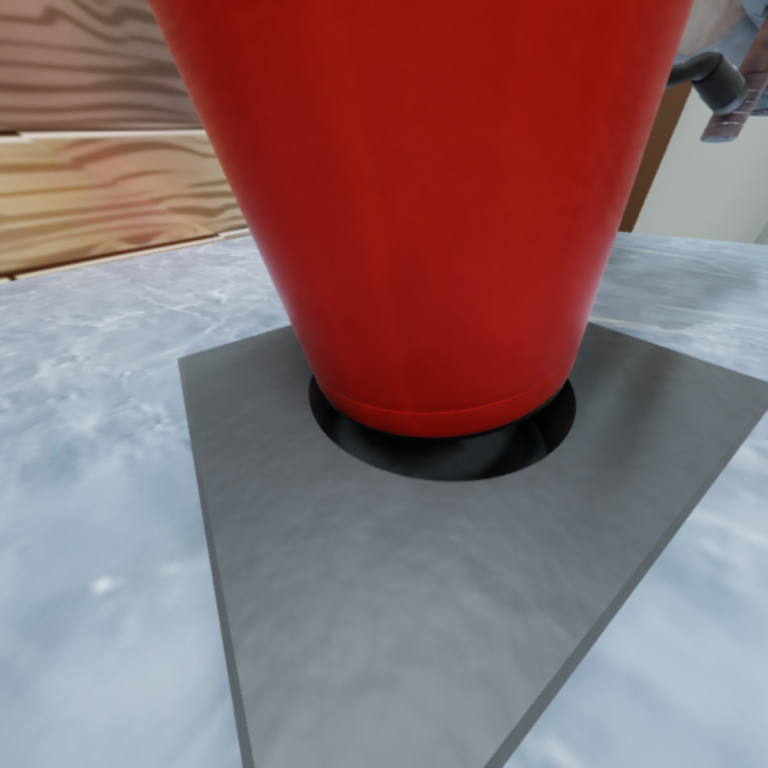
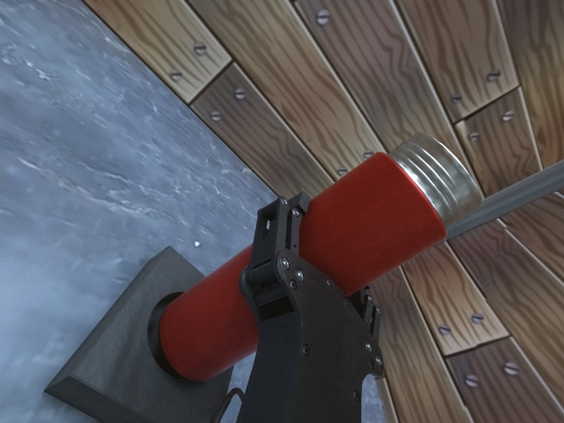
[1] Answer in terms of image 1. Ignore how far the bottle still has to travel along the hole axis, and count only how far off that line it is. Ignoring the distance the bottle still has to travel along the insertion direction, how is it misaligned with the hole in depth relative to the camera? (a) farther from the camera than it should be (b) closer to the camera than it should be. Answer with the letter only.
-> a
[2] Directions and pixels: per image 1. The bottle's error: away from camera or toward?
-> Away from the camera.
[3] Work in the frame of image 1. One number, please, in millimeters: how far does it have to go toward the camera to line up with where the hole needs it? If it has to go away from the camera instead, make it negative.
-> +6.1 mm
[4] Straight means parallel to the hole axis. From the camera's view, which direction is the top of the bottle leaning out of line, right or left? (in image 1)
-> Left
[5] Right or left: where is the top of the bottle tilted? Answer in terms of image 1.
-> left
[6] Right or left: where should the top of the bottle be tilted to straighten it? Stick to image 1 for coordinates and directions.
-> right
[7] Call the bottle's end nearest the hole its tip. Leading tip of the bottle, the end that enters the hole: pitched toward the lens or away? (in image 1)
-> Away
